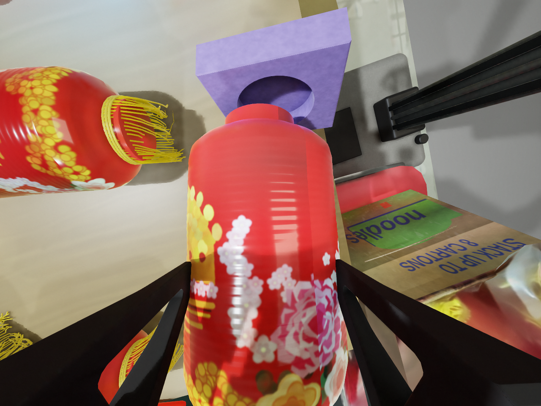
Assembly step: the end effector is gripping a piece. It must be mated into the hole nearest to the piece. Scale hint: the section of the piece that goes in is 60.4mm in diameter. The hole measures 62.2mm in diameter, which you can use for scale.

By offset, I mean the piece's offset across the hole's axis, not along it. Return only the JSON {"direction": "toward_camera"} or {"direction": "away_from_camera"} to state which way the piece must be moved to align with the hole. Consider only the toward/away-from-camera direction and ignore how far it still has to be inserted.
{"direction": "toward_camera"}

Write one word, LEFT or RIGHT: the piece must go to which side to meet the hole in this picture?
RIGHT

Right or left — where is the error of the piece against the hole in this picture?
Left

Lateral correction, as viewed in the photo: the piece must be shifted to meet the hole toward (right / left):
Right

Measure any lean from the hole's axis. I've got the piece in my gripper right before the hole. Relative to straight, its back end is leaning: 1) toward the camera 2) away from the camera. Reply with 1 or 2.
2

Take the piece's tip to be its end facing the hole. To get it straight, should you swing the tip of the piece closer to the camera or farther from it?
farther
